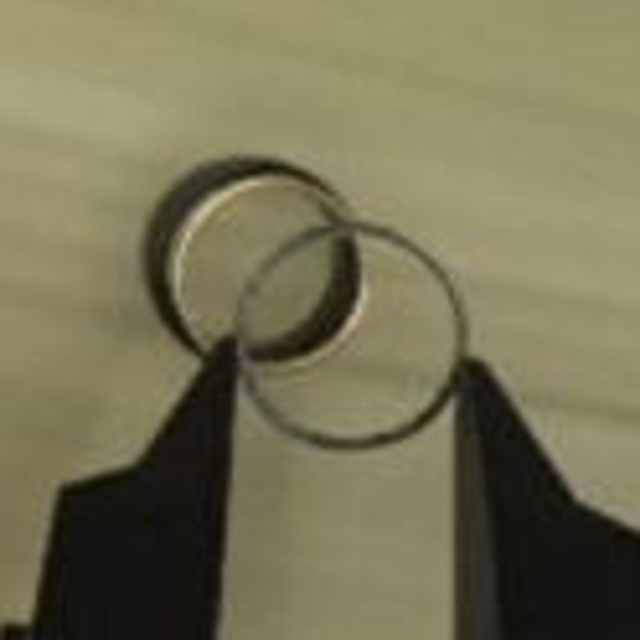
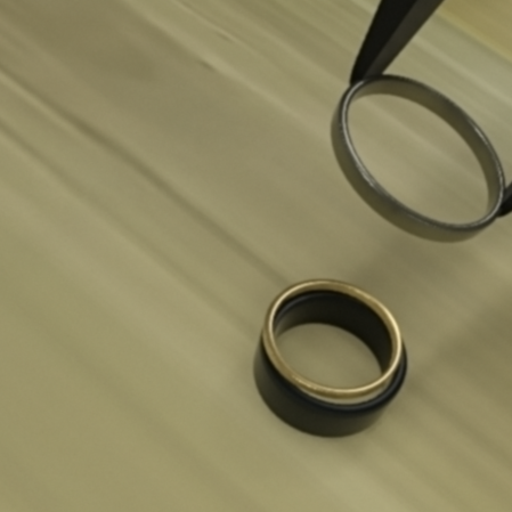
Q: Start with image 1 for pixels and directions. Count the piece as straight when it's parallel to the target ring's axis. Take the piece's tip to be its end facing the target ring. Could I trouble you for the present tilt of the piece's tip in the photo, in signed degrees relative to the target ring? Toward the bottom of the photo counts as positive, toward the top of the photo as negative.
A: +6°
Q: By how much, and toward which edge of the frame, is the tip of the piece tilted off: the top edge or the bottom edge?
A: 6° toward the bottom edge
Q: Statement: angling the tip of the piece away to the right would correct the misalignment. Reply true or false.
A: false
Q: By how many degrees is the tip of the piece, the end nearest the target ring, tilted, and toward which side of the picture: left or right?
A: 12° to the right
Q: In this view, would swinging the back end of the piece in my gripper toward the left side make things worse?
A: Yes
